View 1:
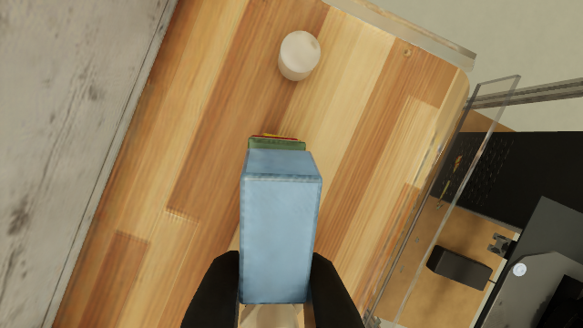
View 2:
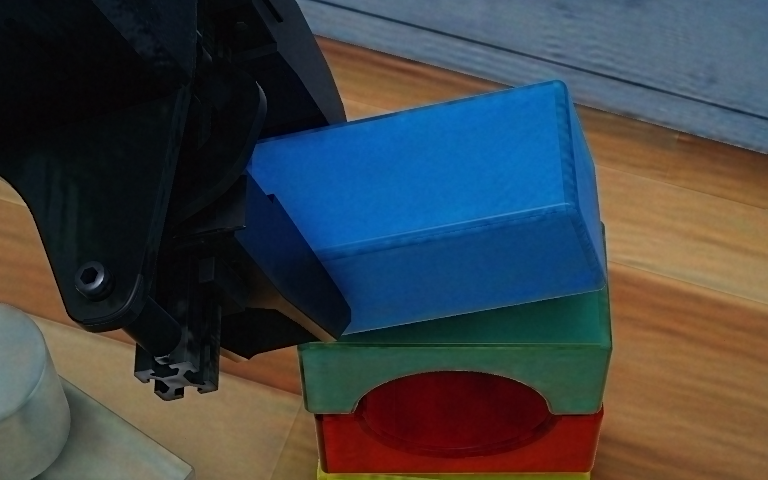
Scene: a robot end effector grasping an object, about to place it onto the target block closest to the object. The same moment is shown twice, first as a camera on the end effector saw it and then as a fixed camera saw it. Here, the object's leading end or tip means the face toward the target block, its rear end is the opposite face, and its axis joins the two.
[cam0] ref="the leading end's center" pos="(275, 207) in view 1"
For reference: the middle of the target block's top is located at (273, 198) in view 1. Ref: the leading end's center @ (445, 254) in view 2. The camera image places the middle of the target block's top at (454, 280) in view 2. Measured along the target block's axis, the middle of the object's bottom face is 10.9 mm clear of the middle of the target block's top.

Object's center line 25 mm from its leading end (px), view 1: (276, 241)
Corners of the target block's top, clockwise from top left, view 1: (247, 137), (307, 142), (296, 255), (239, 253)
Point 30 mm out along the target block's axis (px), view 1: (275, 215)
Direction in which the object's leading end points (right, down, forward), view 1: [-0.08, -0.39, 0.92]
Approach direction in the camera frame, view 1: [-0.10, -0.11, 0.99]
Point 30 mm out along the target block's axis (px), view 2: (457, 194)
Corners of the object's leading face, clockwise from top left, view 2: (296, 220), (595, 163), (609, 292), (295, 346)
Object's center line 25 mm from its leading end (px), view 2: (408, 183)
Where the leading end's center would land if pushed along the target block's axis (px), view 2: (444, 284)
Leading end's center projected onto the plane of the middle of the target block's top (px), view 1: (274, 202)

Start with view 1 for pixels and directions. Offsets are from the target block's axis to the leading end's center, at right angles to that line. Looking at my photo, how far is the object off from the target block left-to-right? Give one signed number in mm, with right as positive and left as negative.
+0.7 mm

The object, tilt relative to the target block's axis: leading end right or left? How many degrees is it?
Right, 1 degree

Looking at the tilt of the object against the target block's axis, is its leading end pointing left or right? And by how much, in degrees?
Right, 1 degree

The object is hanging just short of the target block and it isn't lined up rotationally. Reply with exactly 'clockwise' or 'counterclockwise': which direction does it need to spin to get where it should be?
clockwise

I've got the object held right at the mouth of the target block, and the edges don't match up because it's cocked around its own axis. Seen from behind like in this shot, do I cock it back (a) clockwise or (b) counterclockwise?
a

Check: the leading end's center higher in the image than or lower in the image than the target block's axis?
Lower

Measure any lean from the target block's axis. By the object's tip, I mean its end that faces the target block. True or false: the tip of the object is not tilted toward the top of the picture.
False

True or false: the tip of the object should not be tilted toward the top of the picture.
True
